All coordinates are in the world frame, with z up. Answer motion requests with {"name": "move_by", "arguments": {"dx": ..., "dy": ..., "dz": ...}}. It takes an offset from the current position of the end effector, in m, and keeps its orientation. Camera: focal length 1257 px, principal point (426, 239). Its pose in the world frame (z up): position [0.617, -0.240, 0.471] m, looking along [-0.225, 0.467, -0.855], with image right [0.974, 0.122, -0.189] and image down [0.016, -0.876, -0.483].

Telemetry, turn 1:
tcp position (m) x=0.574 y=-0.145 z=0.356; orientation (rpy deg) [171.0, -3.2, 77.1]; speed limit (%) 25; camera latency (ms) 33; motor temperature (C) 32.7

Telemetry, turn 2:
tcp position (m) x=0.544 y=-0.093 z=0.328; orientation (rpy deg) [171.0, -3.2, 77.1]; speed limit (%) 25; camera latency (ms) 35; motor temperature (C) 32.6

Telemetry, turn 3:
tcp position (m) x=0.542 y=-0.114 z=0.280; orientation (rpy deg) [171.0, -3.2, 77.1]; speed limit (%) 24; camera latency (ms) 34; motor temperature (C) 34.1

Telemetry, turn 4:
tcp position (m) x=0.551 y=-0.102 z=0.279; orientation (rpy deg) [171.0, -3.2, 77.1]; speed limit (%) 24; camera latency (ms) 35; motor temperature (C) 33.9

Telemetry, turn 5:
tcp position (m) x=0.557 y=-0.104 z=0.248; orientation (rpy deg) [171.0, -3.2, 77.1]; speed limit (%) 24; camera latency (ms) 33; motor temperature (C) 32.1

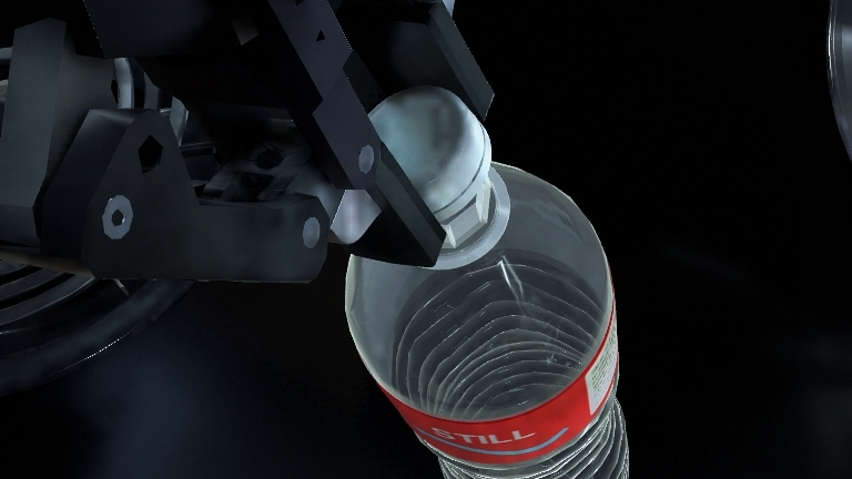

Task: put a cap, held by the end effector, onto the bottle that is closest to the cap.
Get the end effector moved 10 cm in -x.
{"name": "move_by", "arguments": {"dx": -0.100, "dy": 0.000, "dz": 0.000}}

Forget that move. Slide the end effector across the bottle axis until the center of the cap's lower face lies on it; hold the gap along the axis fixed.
{"name": "move_by", "arguments": {"dx": 0.000, "dy": -0.001, "dz": 0.000}}

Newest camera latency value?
33 ms
